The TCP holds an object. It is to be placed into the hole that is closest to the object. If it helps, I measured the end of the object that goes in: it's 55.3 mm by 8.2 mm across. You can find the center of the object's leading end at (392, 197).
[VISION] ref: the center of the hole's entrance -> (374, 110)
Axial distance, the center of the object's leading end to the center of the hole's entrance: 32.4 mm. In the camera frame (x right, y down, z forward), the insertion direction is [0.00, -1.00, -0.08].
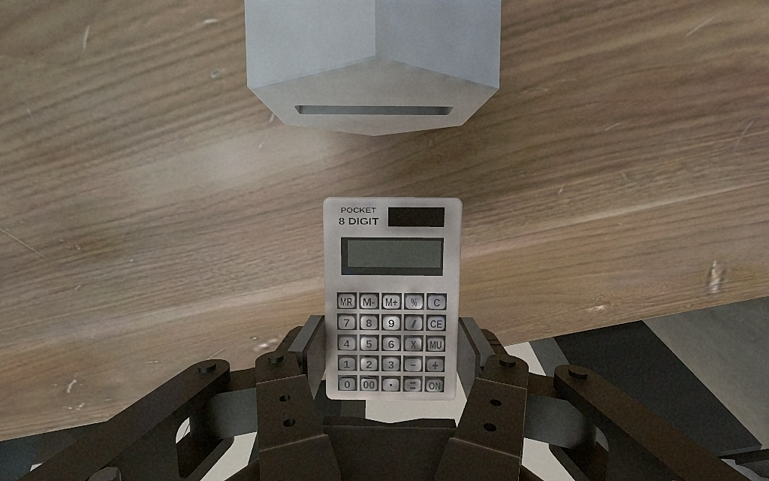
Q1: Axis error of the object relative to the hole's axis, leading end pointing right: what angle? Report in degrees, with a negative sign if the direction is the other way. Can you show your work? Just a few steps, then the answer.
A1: Leading end at (392, 197)
50 mm back along its center line: (391, 317)
If it were straight, that would be at (392, 318)
The difference has a component of 0.9 px left
At about 2.4 px/mm, that's 0.9 / 2.4 = 0.4 mm
Its back end leans asin(0.4 / 50) = 0° that way
Answer: 0

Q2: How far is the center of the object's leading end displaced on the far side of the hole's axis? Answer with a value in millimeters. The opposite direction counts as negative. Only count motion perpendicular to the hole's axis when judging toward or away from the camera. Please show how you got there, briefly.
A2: Leading end at (392, 197), hole at (374, 110)
Gap along the axis ≈ 32.4 mm
Pushed straight in, it lands at (392, 114)
Its miss has a component of 4.1 px farther from the camera
Scale that way ≈ 0.73 px/mm
Offset = 4.1 / 0.73 = 5.6 mm
Answer: +5.6

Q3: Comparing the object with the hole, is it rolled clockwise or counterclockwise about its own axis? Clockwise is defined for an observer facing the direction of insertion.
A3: counterclockwise

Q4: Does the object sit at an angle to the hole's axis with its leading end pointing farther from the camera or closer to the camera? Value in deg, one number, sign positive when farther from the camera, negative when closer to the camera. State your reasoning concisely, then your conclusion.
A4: If it were straight, the object would be seen about 88° from end-on
It's seen about 90° from end-on
Its back end leans 90 - 88 = 2° farther from the camera, so its leading end points closer to the camera
Answer: -2

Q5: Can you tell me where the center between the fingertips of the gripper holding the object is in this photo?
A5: (391, 340)

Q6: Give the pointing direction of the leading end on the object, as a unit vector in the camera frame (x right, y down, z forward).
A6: [0.00, -0.99, -0.12]

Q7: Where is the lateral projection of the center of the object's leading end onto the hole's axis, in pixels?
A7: (374, 196)

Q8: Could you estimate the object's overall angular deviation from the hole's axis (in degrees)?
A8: 2°
